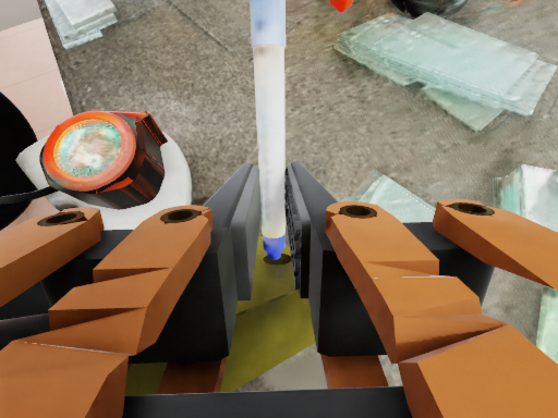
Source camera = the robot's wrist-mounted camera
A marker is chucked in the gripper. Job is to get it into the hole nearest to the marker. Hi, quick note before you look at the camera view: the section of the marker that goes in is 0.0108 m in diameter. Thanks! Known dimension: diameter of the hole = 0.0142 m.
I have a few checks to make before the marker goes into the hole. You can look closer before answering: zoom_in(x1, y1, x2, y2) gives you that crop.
zoom_in(230, 180, 340, 290)
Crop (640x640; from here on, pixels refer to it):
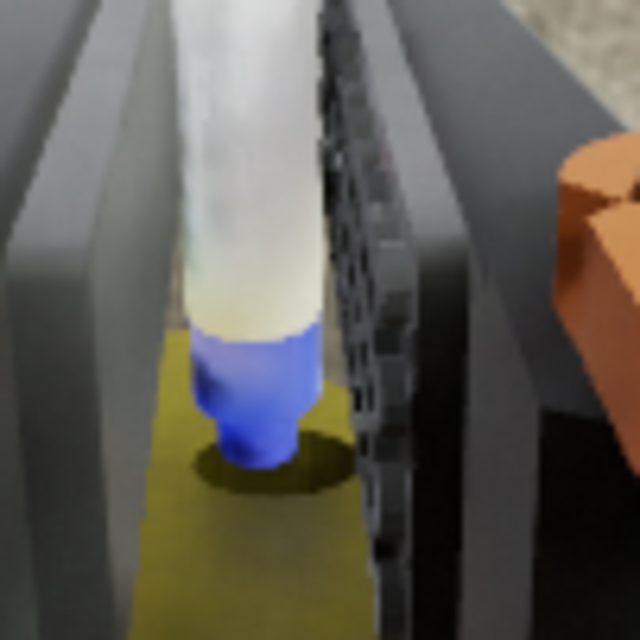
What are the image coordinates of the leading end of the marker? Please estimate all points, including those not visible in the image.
(257, 444)
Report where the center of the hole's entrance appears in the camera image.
(277, 461)
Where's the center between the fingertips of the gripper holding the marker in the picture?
(247, 51)
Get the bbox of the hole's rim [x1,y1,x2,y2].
[193, 429, 361, 496]
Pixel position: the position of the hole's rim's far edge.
(276, 428)
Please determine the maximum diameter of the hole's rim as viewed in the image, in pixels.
168 px
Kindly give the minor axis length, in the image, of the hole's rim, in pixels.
67 px
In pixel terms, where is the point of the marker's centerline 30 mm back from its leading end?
(248, 114)
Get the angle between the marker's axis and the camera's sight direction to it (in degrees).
56°
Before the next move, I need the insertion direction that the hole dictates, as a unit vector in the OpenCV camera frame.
[0.02, 0.98, 0.21]
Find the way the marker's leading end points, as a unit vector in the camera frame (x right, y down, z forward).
[0.01, 0.91, 0.40]
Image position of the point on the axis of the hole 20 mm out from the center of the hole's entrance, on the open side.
(271, 231)
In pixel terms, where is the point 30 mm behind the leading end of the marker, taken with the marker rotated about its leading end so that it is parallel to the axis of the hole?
(247, 93)
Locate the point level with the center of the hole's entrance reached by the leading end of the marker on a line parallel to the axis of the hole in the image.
(258, 461)
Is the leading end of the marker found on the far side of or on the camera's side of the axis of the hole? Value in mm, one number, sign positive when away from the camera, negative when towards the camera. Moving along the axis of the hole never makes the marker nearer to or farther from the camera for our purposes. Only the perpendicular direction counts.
0
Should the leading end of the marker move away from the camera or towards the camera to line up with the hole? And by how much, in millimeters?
0 mm
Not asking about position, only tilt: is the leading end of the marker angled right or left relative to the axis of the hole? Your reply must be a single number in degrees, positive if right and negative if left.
0
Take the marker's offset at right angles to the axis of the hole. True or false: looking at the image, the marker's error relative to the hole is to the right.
False
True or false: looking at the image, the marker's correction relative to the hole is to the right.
True
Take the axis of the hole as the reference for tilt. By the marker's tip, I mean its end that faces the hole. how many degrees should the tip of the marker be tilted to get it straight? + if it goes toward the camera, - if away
+12°
